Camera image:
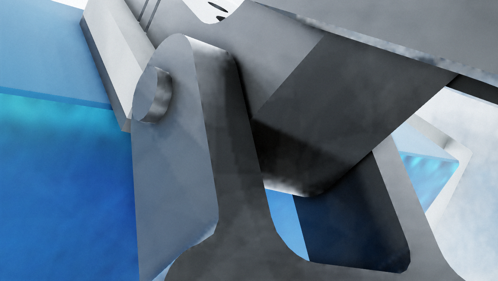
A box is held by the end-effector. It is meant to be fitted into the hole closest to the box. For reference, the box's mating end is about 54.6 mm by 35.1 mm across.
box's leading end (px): [356, 205]
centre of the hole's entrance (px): [386, 206]
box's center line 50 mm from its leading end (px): [226, 205]
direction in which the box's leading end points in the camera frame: [0.69, 0.09, 0.72]
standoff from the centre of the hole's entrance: 1.1 cm
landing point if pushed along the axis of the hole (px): [385, 205]
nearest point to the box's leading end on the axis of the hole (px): [357, 205]

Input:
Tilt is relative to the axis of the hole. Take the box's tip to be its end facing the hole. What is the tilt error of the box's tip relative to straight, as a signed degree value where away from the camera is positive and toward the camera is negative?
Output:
+17°

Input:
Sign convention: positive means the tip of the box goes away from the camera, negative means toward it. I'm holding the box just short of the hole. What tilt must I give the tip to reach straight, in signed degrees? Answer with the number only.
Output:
-17

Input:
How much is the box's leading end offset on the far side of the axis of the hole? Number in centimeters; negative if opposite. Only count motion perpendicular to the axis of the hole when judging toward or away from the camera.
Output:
0.0

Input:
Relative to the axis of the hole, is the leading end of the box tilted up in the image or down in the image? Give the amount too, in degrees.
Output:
0°

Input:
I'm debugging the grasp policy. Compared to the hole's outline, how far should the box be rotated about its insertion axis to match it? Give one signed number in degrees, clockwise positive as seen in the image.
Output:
-5°

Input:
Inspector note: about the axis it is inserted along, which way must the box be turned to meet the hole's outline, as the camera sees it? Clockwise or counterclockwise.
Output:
counterclockwise
